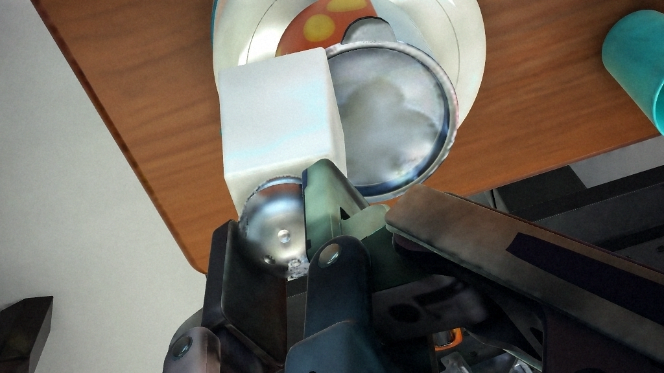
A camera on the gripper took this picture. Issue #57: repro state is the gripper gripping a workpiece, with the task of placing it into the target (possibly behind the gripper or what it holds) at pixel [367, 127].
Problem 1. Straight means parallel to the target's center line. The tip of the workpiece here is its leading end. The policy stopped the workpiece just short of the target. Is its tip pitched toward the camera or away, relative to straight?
Its tip is pitched toward the camera.
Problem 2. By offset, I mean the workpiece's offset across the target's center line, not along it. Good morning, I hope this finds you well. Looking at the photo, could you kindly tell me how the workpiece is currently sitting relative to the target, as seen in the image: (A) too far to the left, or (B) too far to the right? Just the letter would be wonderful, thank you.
A
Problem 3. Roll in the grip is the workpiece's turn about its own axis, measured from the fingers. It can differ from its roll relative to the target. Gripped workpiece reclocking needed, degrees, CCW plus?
+24.3°
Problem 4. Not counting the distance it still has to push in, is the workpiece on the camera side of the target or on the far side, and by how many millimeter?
On the camera side, 15.0 mm.
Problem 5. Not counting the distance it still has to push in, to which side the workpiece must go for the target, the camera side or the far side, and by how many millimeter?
To the far side, 15.0 mm.
